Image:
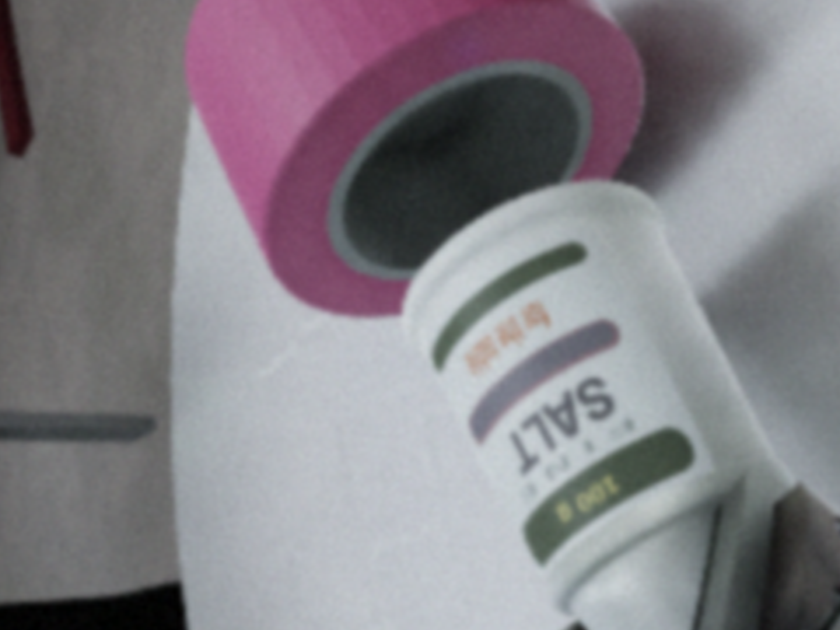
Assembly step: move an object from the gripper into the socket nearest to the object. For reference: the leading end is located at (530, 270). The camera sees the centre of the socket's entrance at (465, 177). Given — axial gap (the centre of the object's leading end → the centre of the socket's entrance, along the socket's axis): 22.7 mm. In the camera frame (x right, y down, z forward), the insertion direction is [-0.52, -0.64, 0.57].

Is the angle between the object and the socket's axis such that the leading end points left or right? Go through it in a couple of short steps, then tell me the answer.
Leading end at (530, 270)
50 mm back along its center line: (675, 542)
If it were straight, that would be at (707, 522)
The difference has a component of 37.7 px left
At about 7.09 px/mm, that's 37.7 / 7.09 = 5.3 mm
Its tail end leans asin(5.3 / 50) = 6° that way, so its leading end points right
Answer: right
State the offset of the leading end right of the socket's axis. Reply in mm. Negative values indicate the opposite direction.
0.4
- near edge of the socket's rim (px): (418, 107)
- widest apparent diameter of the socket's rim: 265 px
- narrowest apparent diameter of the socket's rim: 154 px
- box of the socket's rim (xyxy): [343, 74, 579, 269]
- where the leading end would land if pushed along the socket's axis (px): (465, 174)
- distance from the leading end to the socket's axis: 0.8 mm
